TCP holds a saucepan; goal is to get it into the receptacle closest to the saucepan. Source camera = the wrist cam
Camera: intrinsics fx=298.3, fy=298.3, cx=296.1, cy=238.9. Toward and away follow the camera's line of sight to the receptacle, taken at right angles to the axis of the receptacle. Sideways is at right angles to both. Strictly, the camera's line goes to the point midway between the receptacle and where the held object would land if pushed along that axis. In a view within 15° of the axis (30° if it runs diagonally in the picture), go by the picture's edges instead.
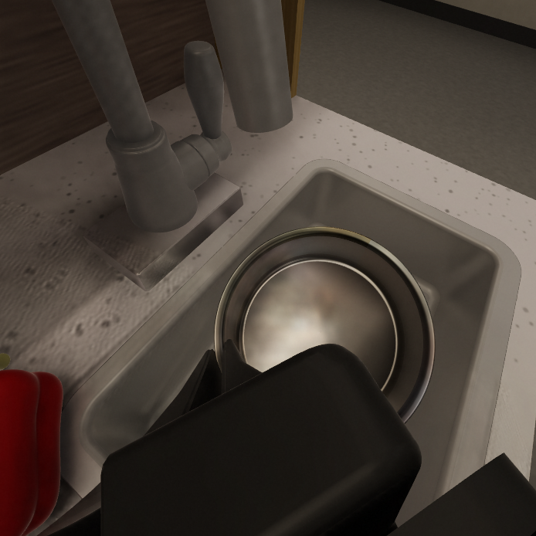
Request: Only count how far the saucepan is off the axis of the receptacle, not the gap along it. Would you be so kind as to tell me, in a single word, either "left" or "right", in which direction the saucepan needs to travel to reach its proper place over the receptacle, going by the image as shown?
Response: right
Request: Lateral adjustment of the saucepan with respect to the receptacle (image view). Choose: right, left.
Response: Right
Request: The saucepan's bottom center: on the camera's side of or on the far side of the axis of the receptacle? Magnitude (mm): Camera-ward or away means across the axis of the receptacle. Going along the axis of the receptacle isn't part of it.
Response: Camera's side, 18.5 mm
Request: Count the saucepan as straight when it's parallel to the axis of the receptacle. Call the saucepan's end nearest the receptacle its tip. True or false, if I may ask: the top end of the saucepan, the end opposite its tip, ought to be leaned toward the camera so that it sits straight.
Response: False
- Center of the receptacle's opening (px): [337, 320]
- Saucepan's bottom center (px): [319, 332]
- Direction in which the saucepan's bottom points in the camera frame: [0.00, 0.41, 0.91]
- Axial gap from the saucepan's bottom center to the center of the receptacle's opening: 16.6 mm
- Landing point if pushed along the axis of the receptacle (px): [315, 342]
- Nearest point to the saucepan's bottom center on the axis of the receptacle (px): [343, 309]
